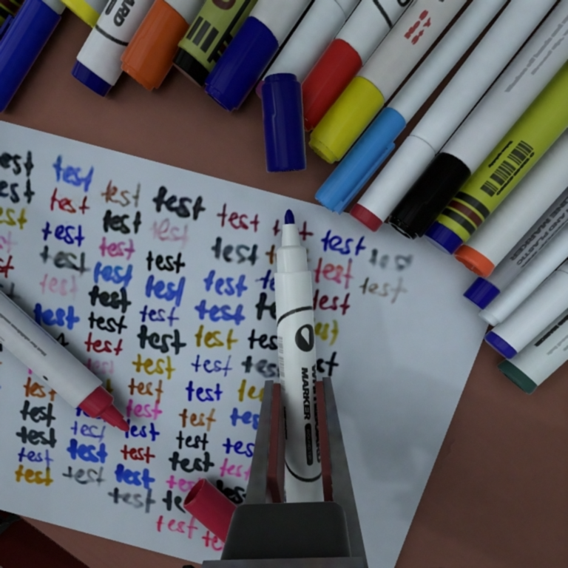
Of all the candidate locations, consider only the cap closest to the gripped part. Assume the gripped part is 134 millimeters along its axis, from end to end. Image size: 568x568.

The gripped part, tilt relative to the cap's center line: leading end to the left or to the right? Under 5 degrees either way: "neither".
neither
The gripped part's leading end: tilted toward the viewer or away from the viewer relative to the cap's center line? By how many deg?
Away, 14 degrees
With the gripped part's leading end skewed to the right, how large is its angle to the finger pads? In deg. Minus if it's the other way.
1
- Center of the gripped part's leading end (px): (288, 208)
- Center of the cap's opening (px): (286, 171)
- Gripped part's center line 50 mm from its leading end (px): (295, 325)
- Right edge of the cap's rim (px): (302, 169)
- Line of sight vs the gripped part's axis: 80 degrees
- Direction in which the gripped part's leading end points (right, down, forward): [-0.06, -1.00, -0.03]
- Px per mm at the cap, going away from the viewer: 0.1
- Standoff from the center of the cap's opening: 15.3 mm
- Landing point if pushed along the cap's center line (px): (286, 171)
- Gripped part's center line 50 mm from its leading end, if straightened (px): (295, 318)
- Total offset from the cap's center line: 0.2 mm
